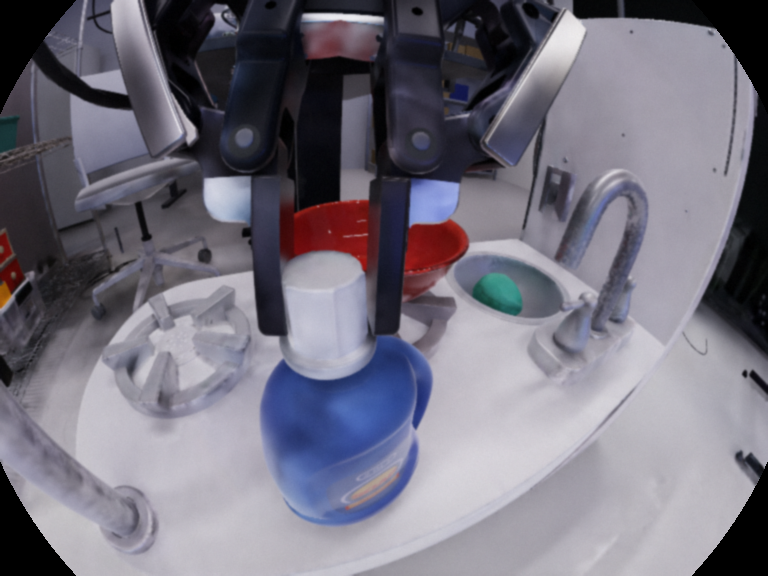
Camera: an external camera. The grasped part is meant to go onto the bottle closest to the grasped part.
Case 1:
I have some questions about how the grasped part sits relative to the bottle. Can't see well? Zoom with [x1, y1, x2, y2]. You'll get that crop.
[240, 220, 470, 450]
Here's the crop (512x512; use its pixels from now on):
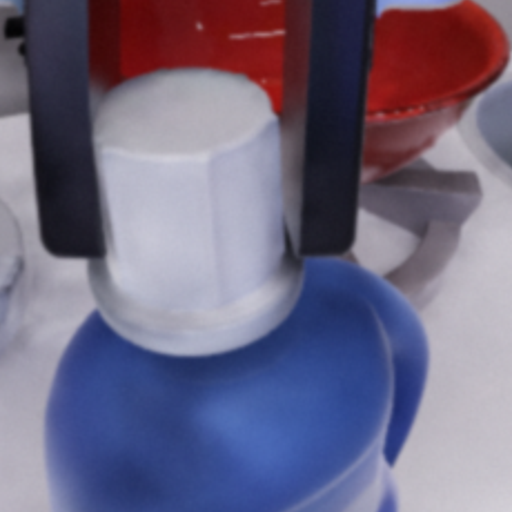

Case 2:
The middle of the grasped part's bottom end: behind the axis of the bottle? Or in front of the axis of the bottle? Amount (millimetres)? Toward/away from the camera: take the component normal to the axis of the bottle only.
Behind, 2 mm

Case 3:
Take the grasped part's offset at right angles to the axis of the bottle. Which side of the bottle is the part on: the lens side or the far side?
the far side

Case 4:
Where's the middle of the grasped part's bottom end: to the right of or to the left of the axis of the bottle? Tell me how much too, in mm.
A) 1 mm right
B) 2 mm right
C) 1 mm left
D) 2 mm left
D

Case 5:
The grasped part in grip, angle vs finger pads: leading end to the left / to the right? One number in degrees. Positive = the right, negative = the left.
3.6
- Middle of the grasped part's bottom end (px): [197, 276]
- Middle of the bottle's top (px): [216, 309]
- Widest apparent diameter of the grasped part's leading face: 211 px
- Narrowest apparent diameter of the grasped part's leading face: 146 px
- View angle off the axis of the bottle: 43.3°
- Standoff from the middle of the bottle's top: 4 mm
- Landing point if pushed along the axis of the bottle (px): [199, 301]
